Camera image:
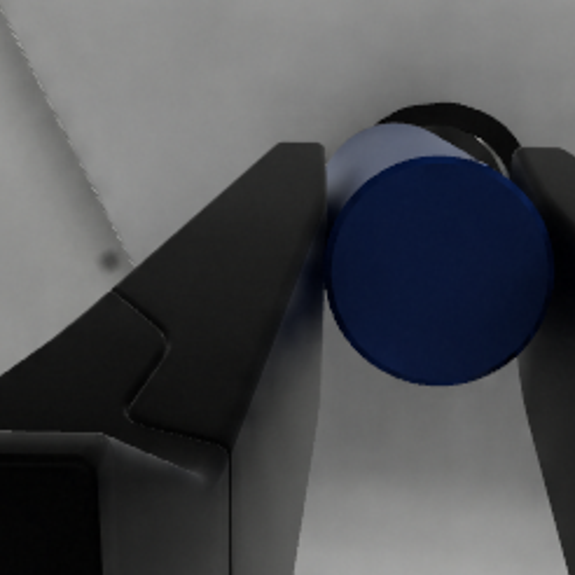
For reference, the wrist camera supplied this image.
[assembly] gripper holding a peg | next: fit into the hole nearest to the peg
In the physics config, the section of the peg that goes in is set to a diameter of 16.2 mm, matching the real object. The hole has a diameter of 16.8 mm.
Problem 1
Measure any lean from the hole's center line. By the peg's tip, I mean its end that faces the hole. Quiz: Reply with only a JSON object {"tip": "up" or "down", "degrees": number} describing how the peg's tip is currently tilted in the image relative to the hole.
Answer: {"tip": "up", "degrees": 2}

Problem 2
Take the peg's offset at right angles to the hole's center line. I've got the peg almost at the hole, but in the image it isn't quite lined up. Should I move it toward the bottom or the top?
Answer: bottom

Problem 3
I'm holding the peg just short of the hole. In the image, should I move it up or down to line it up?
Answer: down

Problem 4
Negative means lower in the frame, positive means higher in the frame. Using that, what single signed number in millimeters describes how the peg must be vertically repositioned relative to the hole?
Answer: -0.8 mm

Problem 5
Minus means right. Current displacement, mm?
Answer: 4.9 mm

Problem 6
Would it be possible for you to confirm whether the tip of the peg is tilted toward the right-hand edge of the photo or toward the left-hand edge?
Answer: It is tilted toward the left-hand edge.

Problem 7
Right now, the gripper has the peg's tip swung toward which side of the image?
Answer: Left

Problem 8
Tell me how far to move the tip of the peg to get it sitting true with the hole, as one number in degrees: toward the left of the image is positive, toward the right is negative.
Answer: -2°
